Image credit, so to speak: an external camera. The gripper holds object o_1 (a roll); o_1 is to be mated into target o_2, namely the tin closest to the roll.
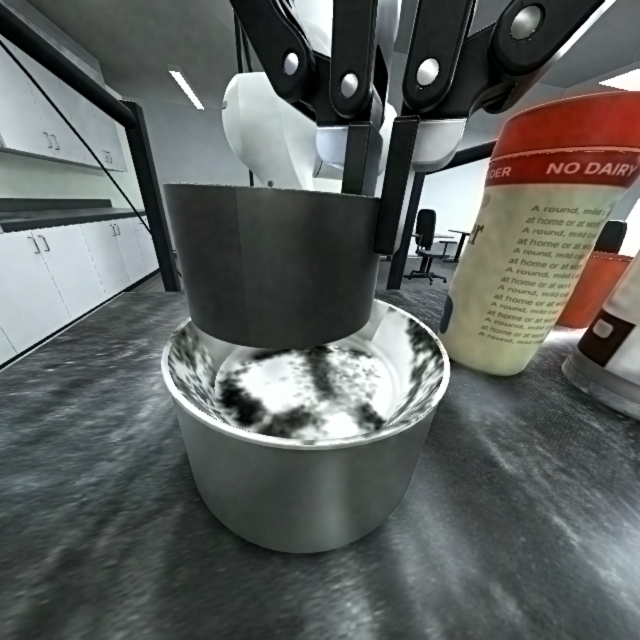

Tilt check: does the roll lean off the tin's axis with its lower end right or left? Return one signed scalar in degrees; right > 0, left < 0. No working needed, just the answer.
1
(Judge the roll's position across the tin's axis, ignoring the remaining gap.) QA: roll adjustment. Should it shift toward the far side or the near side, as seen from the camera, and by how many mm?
Near side, 16.7 mm
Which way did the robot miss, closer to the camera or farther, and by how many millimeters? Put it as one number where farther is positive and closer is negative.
+16.7 mm
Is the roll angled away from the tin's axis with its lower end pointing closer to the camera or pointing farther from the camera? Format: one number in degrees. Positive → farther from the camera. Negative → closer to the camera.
0
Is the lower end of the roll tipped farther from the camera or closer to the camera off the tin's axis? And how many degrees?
0°
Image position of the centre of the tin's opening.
[310, 328]
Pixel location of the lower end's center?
[285, 301]
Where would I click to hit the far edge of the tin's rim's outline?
[306, 288]
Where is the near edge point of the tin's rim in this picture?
[320, 439]
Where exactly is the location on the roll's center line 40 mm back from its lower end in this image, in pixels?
[283, 216]
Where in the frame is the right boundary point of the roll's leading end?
[368, 303]
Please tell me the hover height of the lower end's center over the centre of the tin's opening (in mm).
6.4 mm
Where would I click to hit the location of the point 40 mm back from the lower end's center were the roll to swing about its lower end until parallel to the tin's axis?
[284, 216]
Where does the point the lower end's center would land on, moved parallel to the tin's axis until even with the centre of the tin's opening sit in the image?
[285, 313]
